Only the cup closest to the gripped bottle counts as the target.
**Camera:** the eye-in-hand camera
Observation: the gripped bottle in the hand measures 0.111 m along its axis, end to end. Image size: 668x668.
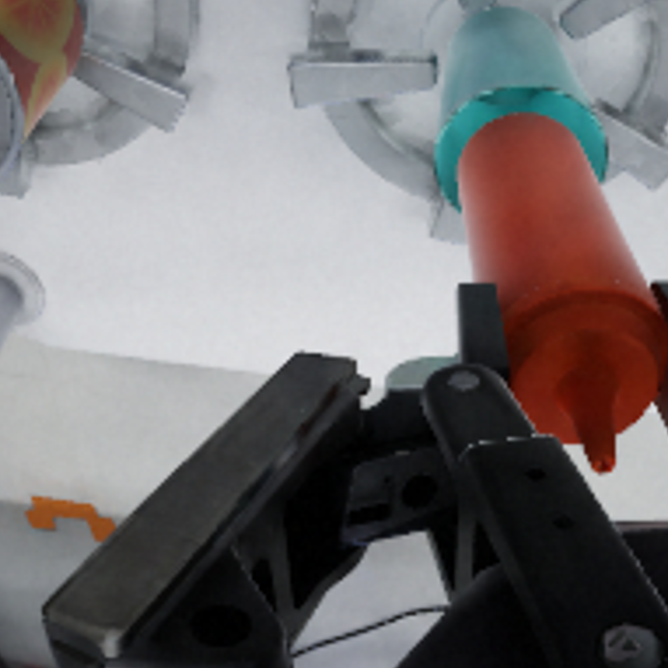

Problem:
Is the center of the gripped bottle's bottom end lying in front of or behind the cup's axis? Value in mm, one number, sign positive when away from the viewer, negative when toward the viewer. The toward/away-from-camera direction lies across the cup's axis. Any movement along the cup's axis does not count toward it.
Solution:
+0.3
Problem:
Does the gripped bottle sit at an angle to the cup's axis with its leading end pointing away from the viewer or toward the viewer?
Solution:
away
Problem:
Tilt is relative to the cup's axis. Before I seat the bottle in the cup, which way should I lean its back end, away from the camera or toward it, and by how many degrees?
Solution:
Away from the camera, by 8 degrees.
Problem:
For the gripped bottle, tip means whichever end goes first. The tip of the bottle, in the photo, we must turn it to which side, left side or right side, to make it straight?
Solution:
right
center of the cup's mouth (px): (521, 162)
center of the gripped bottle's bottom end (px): (522, 173)
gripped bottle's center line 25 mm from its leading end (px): (535, 216)
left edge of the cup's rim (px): (437, 175)
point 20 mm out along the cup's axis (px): (528, 205)
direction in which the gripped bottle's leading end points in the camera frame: [0.01, -0.53, 0.85]
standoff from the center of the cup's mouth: 4.7 mm
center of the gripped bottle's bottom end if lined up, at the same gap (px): (522, 172)
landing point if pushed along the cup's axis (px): (520, 163)
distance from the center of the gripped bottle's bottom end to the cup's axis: 0.4 mm
